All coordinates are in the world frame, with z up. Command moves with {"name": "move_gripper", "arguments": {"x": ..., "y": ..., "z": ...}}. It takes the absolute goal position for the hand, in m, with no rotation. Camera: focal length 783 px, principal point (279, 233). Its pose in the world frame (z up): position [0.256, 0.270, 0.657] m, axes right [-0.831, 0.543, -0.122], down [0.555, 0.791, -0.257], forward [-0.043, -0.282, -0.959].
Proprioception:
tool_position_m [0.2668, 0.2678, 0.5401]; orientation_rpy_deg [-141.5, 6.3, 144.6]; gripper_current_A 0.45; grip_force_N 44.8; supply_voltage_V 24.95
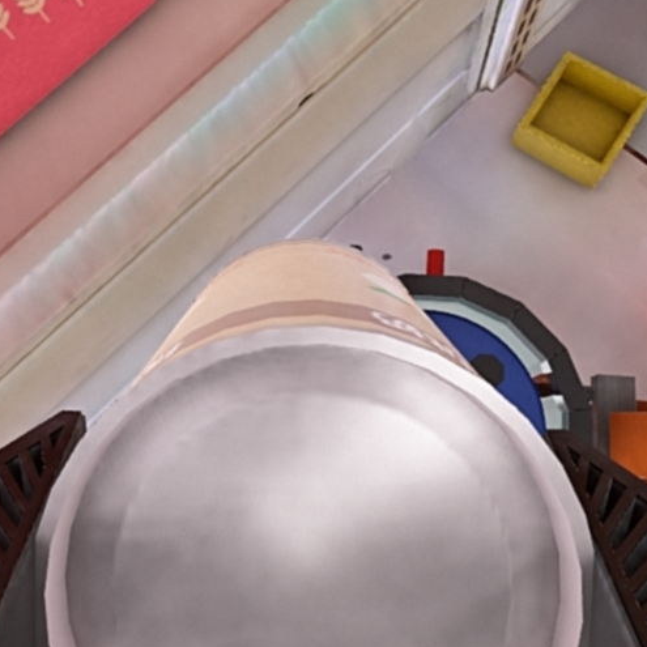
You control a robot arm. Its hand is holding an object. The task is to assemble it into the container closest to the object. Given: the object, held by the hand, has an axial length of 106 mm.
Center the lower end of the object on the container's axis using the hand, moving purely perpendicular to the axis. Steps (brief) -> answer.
Now at [0.2668, 0.2678, 0.5401]
Move by [-0.0170, 0.0292, 0.0000]
x: 0.2668 - 0.0170 = 0.2498
y: 0.2678 + 0.0292 = 0.2970
z: 0.5401 + 0.0000 = 0.5401
=> {"name": "move_gripper", "arguments": {"x": 0.2498, "y": 0.2970, "z": 0.5401}}

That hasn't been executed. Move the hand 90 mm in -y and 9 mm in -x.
{"name": "move_gripper", "arguments": {"x": 0.2578, "y": 0.1778, "z": 0.5401}}

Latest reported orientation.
[-141.5, 6.3, 144.6]
